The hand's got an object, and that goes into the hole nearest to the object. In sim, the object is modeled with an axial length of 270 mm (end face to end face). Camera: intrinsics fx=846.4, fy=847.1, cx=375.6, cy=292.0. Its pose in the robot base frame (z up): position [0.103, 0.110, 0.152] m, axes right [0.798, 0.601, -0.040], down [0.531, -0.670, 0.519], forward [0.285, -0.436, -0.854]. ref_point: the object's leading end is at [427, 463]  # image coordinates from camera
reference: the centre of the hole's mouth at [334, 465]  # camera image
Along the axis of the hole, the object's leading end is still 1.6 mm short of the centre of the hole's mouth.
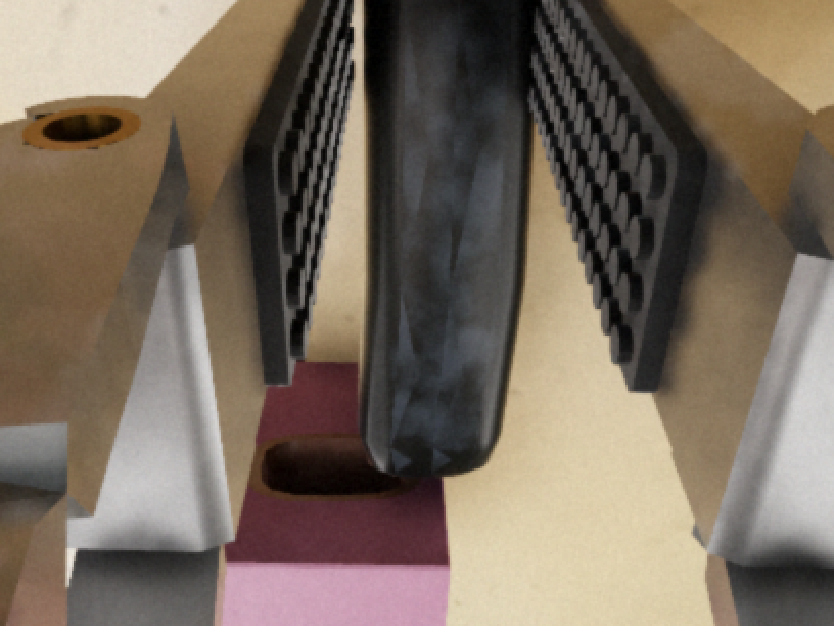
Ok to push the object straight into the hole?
No. Shift the object 17.4 mm left and 0.5 mm away from the camera. Then slide it straight in.
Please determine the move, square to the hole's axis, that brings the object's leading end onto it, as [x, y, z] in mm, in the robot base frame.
[-14.0, -10.3, -0.2]
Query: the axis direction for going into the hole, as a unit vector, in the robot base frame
[0.59, -0.81, 0.00]
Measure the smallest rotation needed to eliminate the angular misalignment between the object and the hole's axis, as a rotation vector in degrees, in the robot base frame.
[1, 0, -1]
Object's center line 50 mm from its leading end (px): [436, 218]
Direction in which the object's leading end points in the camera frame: [0.00, 0.86, 0.51]
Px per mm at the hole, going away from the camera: 3.7
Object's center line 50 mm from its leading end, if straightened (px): [442, 221]
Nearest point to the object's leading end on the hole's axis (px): [333, 459]
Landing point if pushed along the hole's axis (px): [427, 469]
